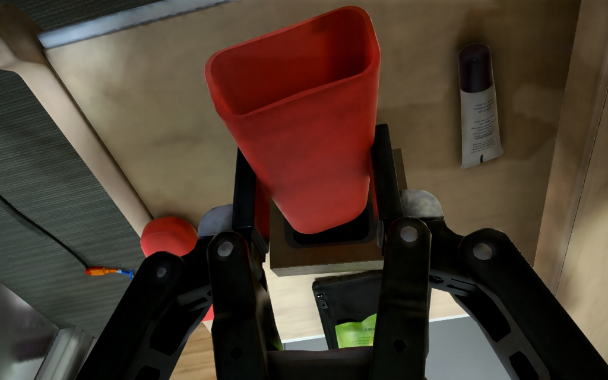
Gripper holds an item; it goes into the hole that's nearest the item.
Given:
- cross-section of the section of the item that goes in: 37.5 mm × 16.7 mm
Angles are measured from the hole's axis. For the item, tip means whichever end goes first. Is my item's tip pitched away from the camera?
No.
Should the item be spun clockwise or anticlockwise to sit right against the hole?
clockwise
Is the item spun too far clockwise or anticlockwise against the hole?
anticlockwise
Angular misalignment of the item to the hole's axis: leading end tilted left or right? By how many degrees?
Right, 2°
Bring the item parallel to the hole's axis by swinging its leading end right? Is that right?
No
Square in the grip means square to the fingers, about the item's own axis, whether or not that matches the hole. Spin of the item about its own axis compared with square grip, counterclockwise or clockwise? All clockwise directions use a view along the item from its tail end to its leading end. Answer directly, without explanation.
Counterclockwise
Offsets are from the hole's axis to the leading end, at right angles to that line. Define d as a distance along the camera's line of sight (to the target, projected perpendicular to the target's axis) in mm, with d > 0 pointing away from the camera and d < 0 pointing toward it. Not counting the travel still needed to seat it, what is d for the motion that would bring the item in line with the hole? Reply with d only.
-3.6
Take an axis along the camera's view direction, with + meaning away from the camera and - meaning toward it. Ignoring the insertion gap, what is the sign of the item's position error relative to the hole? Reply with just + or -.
+
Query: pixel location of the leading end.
(329, 215)
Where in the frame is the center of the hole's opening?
(330, 224)
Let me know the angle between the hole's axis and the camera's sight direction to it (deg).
16°
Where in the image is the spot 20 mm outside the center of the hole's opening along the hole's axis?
(329, 212)
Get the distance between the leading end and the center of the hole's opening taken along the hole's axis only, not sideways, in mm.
4.5 mm
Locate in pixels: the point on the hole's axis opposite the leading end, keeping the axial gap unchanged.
(330, 222)
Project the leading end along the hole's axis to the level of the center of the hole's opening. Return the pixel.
(329, 217)
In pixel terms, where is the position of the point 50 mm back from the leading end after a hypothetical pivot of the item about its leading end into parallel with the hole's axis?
(324, 175)
